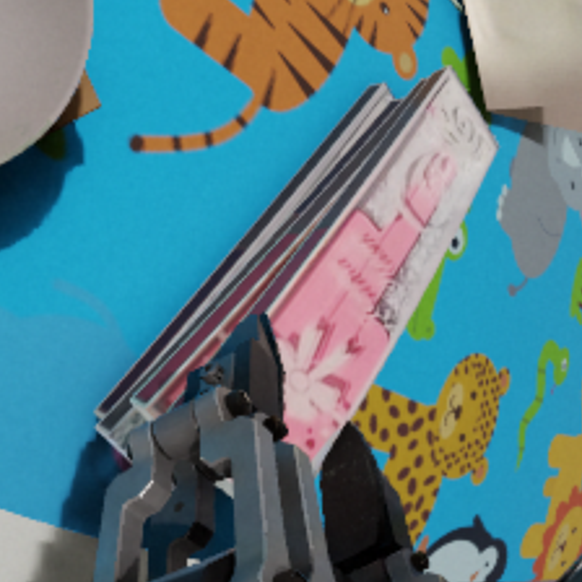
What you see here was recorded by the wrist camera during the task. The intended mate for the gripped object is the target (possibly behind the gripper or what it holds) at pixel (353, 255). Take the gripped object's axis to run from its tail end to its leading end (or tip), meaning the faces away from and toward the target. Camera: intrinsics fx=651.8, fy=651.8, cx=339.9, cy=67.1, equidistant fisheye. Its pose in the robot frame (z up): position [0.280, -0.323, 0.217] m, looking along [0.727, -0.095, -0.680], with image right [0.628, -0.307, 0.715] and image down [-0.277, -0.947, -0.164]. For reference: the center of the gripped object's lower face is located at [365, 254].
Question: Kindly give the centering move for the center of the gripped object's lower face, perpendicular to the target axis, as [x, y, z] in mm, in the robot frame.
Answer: [8.4, -5.4, 0.0]

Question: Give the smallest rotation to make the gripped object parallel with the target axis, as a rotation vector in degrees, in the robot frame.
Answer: [9, -4, 0]

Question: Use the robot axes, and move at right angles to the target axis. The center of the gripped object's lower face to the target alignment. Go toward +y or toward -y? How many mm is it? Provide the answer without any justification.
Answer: -y, 5.4 mm

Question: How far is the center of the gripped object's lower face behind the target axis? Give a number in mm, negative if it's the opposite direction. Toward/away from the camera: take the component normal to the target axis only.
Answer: -9.9

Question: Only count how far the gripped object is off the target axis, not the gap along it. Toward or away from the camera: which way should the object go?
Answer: Away from the camera

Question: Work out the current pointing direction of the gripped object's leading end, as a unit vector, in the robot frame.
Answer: [-0.07, -0.15, -0.99]

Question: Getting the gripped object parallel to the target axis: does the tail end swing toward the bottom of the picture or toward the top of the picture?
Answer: Down

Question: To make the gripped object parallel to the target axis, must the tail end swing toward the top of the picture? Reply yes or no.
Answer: No
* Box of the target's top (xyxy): [144, 73, 478, 494]
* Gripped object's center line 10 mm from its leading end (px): [385, 251]
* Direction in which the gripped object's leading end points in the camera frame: [-0.70, 0.33, 0.63]
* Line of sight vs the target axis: 47 degrees
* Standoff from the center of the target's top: 15.1 mm
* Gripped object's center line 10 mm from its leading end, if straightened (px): [385, 255]
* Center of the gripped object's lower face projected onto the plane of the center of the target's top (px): [336, 253]
